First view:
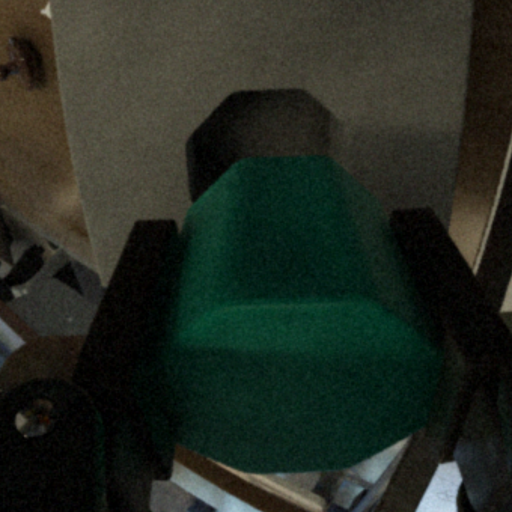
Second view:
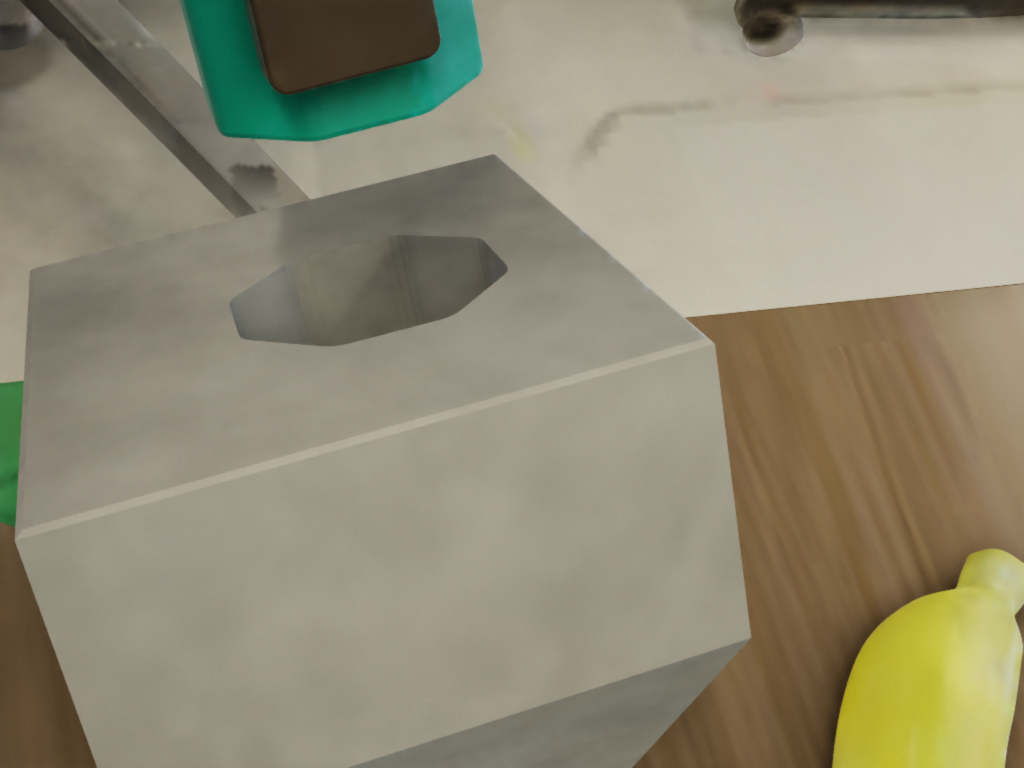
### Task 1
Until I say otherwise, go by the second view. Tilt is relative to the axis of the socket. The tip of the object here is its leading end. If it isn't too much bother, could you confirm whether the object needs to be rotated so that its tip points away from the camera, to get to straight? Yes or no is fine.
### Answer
No
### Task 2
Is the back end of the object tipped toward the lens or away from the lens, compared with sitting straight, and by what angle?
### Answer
Toward the lens, 5°
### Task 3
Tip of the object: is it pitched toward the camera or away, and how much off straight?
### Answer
Away, 5°
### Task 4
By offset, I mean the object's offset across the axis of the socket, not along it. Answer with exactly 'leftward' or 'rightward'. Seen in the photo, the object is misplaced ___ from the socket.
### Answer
rightward
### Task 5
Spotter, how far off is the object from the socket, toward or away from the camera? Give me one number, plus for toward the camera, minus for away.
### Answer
-0.7 mm
